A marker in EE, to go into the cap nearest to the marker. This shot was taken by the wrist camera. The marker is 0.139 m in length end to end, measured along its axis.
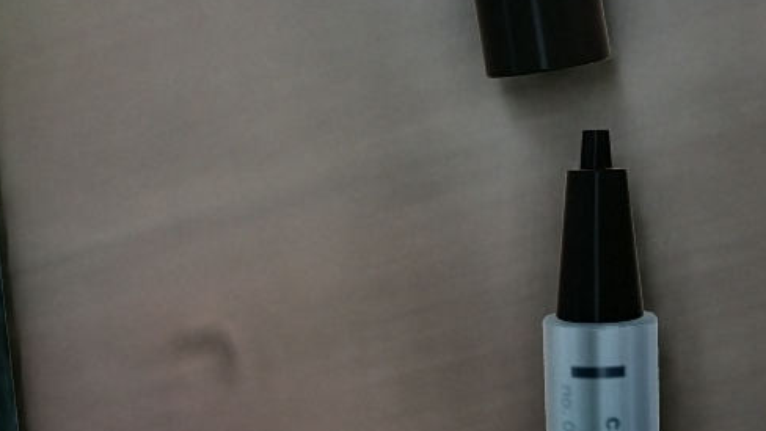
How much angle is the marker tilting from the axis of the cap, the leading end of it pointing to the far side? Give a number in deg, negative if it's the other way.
6.9
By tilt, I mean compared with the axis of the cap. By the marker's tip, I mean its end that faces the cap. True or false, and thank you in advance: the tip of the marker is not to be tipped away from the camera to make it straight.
True
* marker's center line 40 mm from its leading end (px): [602, 426]
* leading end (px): [595, 130]
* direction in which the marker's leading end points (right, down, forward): [-0.02, -0.99, -0.13]
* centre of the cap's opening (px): [548, 67]
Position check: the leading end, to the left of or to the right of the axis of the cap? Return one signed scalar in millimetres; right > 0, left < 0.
4.7
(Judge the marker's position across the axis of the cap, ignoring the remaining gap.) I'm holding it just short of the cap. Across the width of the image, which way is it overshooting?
To the right.
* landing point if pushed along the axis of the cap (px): [584, 62]
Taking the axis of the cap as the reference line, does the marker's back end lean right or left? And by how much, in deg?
left, 7.8°
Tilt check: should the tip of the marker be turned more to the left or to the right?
left
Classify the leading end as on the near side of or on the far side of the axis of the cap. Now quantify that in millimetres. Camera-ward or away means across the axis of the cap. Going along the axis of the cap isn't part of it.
Unclear from this view: somewhere between 8.0 mm to the near side and 7.0 mm to the far side. I'd look again from closer, or from another side.
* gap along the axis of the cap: 8.8 mm
